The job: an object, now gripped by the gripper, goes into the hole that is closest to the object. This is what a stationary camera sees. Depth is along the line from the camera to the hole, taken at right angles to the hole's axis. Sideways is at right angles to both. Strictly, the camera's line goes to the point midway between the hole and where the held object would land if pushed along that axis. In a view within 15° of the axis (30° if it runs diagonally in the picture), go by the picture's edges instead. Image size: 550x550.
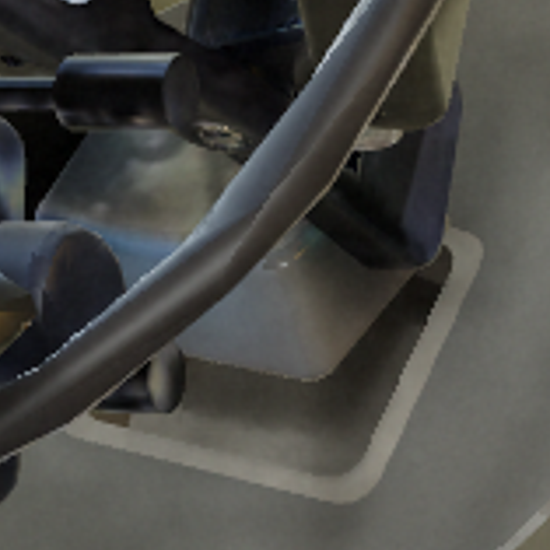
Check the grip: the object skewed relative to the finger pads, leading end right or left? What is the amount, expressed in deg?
2° left
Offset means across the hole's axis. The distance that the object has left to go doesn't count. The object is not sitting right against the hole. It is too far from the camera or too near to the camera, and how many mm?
Too near to the camera, by 2 mm.
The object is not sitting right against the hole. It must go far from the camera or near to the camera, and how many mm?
Far from the camera, by 2 mm.
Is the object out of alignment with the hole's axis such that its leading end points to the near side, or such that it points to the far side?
near side
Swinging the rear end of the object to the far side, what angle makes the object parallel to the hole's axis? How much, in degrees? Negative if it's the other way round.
-12
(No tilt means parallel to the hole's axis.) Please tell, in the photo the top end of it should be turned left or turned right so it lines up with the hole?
left
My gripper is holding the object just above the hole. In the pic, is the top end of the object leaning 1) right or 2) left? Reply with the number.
1
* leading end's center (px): (251, 264)
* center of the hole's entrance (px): (256, 309)
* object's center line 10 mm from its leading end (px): (227, 187)
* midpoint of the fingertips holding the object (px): (246, 187)
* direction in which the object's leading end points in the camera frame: [0.24, 0.78, 0.57]
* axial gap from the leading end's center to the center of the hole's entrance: 8 mm
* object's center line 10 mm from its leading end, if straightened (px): (214, 208)
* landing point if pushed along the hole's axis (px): (280, 308)
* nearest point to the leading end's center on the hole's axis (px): (227, 265)
